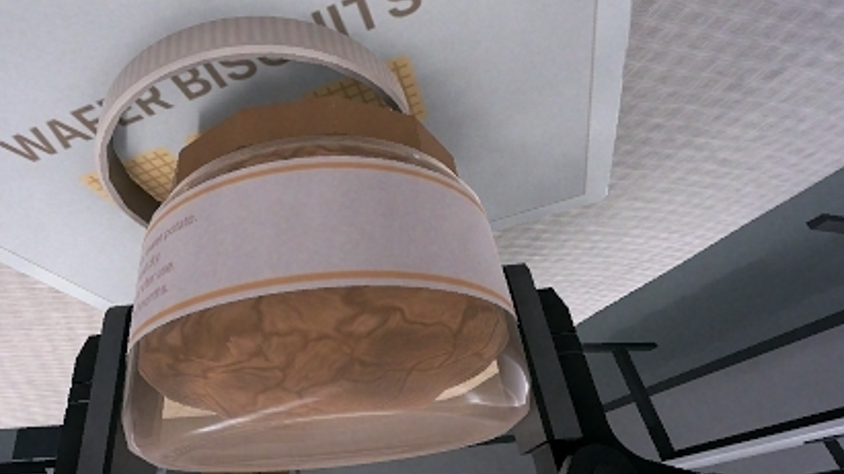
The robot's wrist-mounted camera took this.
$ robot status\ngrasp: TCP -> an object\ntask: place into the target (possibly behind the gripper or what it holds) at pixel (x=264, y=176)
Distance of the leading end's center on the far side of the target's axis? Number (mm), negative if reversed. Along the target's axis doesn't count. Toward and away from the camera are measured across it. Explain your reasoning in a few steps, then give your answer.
Leading end at x=315, y=197, target at x=264, y=176
Gap along the axis ≈ 5.2 mm
Pushed straight in, it lands at x=312, y=183
Its miss has a component of 11.2 px to the far side
Scale that way ≈ 2.3 px/mm
Offset = 11.2 / 2.3 = 4.9 mm
Answer: 4.9
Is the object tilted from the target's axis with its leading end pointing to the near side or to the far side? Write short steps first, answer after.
If it were straight, the object would be seen about 54° from end-on
It's seen about 56° from end-on
Its tail end leans 56 - 54 = 2° to the far side, so its leading end points to the near side
Answer: near side
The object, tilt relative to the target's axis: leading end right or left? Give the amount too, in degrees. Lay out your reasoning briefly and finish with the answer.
Leading end at x=315, y=197
50 mm back along its center line: x=328, y=385
If it were straight, that would be at x=341, y=380
The difference has a component of 13.2 px left
At about 4.56 px/mm, that's 13.2 / 4.56 = 2.9 mm
Its tail end leans asin(2.9 / 50) = 3° that way, so its leading end points right
Answer: right, 3°
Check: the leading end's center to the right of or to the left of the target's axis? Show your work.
Leading end at x=315, y=197, target at x=264, y=176
Gap along the axis ≈ 5.2 mm
Pushed straight in, it lands at x=312, y=183
Its miss has a component of 47.1 px right
Scale that way ≈ 3.68 px/mm
Offset = 47.1 / 3.68 = 12.8 mm
Answer: right
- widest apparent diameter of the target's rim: 299 px
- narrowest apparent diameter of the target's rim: 192 px
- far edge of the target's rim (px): x=277, y=250
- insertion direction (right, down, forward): [-0.15, -0.82, 0.55]
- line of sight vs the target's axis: 51°
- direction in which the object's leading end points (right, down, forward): [-0.09, -0.85, 0.52]
